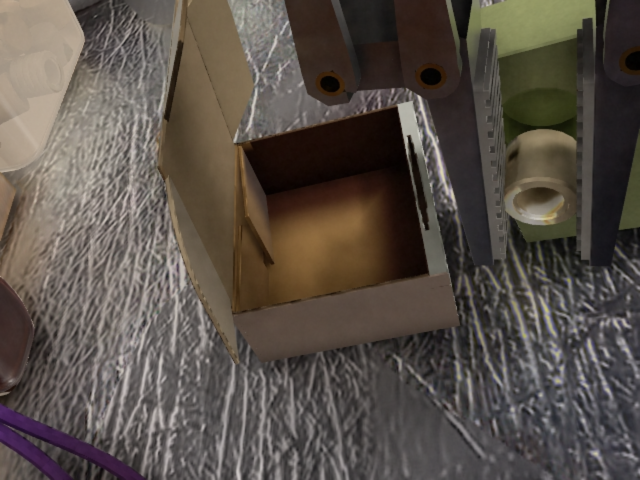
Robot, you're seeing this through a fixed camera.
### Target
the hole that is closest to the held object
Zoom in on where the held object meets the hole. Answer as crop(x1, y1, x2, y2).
crop(430, 30, 640, 240)
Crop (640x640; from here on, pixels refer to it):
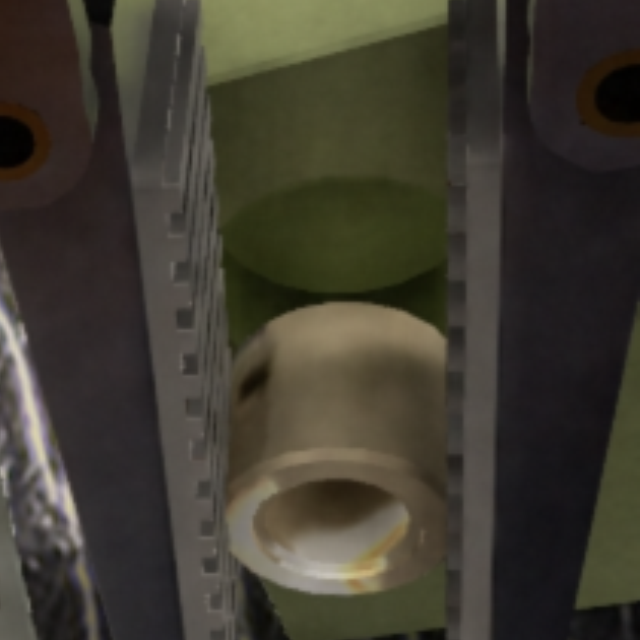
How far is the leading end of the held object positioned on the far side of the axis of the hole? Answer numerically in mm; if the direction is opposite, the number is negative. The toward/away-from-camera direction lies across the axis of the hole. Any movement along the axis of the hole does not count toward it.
6
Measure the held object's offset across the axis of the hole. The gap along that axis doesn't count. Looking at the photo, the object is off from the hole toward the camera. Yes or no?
No
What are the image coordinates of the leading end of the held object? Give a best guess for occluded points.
(344, 374)
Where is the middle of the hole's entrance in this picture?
(342, 279)
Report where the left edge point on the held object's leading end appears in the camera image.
(227, 374)
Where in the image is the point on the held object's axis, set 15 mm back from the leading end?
(337, 515)
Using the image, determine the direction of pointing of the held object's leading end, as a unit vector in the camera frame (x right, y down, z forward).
[0.20, -0.82, 0.53]
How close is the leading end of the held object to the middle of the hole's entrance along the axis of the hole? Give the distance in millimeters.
6 mm
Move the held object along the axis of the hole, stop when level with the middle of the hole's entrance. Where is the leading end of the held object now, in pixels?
(345, 326)
